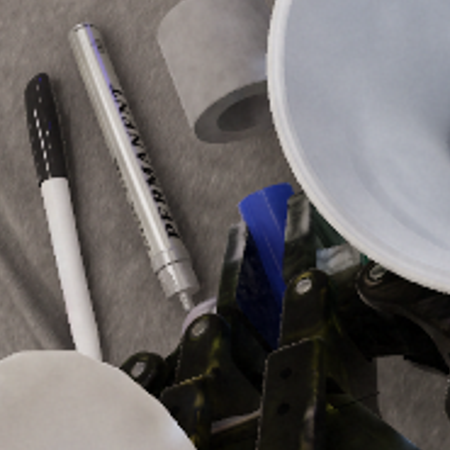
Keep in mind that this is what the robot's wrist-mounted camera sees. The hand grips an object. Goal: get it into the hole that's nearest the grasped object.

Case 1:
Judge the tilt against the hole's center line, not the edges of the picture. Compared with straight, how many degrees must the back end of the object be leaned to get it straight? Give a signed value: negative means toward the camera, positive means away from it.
-6°

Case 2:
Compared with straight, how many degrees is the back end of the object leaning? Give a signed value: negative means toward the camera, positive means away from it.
+6°

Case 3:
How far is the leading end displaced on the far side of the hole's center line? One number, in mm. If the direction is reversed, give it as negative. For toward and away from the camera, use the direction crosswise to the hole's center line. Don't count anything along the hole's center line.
-5
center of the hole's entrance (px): (250, 112)
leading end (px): (263, 194)
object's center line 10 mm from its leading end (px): (276, 226)
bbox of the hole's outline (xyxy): [216, 92, 283, 131]
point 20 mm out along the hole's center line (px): (274, 169)
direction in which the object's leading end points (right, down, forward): [-0.36, -0.91, 0.22]
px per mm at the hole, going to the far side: 1.4
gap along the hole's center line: 28 mm
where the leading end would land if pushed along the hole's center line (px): (230, 114)
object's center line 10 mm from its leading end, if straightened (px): (276, 225)
